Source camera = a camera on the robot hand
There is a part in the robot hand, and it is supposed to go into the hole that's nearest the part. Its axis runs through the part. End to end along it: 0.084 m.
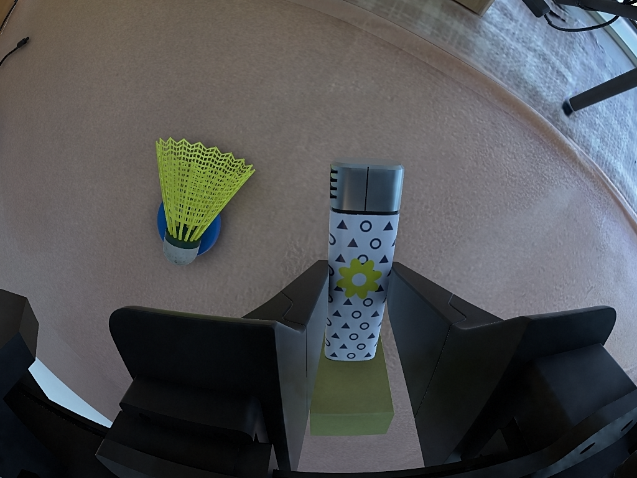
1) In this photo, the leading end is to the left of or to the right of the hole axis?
right

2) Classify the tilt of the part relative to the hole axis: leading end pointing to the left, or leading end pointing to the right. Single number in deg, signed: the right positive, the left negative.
0

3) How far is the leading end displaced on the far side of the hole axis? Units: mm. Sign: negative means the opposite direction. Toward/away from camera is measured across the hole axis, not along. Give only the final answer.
-15.4

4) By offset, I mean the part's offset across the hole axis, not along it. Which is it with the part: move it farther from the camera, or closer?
Move it farther from the camera, 15.4 mm.

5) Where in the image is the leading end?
(349, 352)

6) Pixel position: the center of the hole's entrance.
(346, 351)

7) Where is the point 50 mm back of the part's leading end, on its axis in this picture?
(360, 257)

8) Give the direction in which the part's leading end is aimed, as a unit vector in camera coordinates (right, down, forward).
[-0.01, 0.89, 0.46]

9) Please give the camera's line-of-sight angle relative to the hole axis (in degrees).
41°

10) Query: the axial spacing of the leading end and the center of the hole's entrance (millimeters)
17.5 mm

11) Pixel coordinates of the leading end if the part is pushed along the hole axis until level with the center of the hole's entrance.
(346, 374)
